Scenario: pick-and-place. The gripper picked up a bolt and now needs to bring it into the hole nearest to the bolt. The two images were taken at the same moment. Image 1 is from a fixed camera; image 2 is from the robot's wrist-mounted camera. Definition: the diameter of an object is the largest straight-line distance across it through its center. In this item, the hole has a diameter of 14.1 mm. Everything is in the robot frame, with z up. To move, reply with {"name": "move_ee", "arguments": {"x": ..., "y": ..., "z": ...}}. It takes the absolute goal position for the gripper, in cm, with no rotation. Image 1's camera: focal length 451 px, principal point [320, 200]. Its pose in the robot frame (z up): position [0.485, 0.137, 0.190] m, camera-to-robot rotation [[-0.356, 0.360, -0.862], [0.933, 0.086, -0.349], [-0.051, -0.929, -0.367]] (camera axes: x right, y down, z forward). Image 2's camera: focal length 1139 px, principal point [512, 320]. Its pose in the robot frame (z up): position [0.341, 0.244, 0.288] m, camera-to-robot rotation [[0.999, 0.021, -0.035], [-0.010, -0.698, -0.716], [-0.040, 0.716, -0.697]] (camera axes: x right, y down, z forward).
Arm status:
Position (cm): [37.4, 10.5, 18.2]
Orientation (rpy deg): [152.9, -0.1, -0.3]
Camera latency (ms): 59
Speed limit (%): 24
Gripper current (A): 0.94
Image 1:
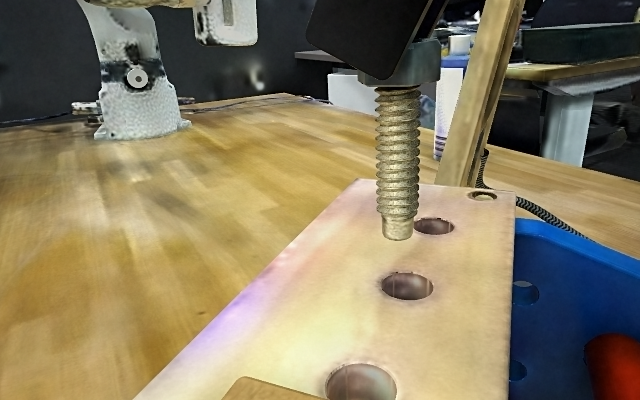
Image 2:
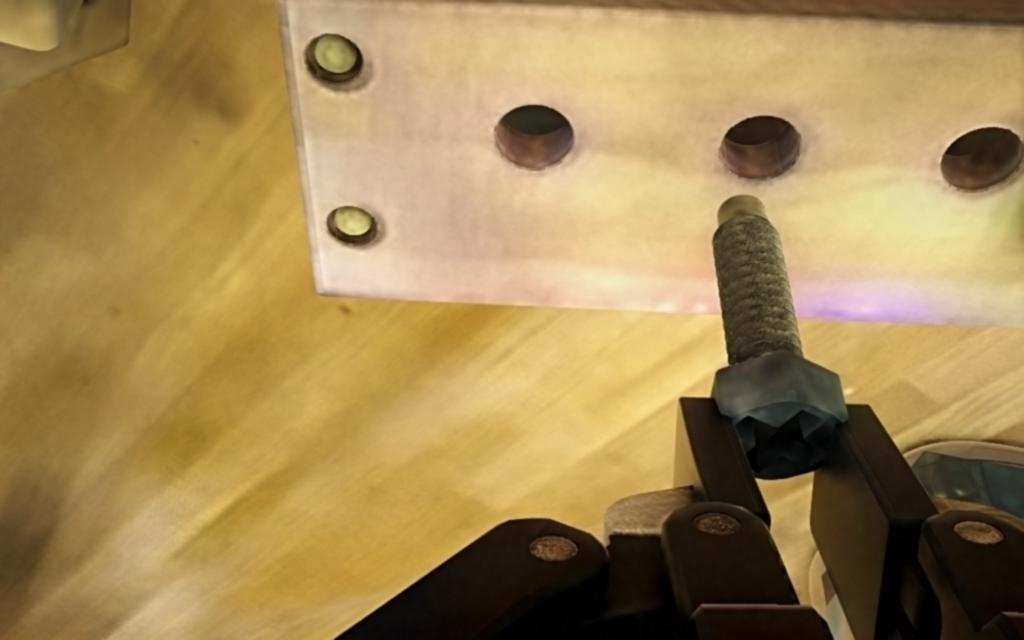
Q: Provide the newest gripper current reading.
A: 0.94 A
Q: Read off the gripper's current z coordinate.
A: 18.2 cm
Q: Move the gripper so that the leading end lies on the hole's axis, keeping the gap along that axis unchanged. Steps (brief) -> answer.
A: Now at [37.4, 10.5, 18.2]
Move by [0.4, 0.4, 0.0]
x: 37.4 + 0.4 = 37.8
y: 10.5 + 0.4 = 10.9
z: 18.2 + 0.0 = 18.2
Final answer: {"name": "move_ee", "arguments": {"x": 37.8, "y": 10.9, "z": 18.2}}
